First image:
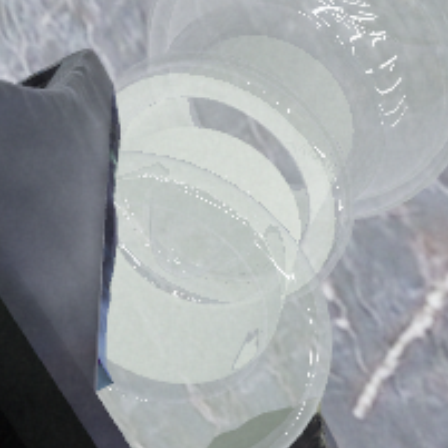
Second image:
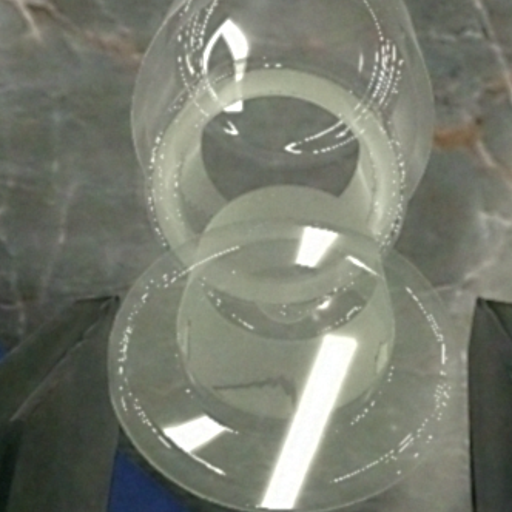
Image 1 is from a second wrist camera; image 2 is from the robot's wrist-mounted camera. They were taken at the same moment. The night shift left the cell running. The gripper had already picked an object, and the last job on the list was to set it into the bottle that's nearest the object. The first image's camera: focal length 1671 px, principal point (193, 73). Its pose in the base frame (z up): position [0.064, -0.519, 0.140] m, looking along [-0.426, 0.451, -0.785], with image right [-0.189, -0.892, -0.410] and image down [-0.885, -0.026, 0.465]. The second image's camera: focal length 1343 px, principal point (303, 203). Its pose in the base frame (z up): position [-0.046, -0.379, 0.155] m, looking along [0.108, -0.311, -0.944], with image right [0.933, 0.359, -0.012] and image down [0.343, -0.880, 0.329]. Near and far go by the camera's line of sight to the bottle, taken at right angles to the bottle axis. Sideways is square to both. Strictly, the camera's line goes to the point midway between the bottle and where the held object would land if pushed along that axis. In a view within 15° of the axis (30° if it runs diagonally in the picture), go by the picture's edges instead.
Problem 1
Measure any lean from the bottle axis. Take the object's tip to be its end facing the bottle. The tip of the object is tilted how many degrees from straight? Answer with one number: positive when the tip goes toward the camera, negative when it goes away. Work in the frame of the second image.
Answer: +10°

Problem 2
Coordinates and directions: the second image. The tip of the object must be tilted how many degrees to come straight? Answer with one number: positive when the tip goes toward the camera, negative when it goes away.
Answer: -10°

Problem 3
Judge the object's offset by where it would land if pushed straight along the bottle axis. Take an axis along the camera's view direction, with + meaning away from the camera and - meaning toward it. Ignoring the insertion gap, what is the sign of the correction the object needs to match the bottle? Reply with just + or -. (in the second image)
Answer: -

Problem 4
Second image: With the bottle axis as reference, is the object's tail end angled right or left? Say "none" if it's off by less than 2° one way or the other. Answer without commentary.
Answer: none

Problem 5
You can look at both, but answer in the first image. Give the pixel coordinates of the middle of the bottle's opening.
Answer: (208, 191)

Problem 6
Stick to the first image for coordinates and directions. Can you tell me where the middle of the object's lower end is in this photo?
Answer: (201, 218)

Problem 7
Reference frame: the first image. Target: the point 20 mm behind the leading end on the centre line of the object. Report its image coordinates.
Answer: (147, 314)

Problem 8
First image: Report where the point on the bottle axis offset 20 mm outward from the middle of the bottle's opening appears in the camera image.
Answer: (133, 287)

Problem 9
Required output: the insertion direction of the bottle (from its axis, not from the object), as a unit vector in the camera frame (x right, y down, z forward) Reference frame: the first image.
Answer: [0.41, -0.46, 0.78]

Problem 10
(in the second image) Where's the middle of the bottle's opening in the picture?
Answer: (276, 189)

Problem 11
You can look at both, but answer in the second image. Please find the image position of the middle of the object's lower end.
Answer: (288, 265)

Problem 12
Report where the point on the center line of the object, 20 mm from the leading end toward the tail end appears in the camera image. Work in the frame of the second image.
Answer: (284, 363)

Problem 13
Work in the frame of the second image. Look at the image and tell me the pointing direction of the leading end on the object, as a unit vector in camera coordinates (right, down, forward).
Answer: [0.01, -0.49, 0.87]

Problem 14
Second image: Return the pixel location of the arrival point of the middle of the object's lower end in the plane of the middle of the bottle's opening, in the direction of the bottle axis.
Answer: (290, 233)

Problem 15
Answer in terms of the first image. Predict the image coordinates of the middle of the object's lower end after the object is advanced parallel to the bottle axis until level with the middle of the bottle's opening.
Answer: (240, 166)

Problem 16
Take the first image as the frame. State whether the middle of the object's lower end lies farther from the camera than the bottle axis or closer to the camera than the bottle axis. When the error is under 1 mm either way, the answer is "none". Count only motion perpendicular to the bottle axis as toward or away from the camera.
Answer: closer

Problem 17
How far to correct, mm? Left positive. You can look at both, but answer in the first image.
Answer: 1 mm

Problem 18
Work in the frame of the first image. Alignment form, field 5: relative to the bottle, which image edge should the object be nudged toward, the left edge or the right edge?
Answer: Left edge
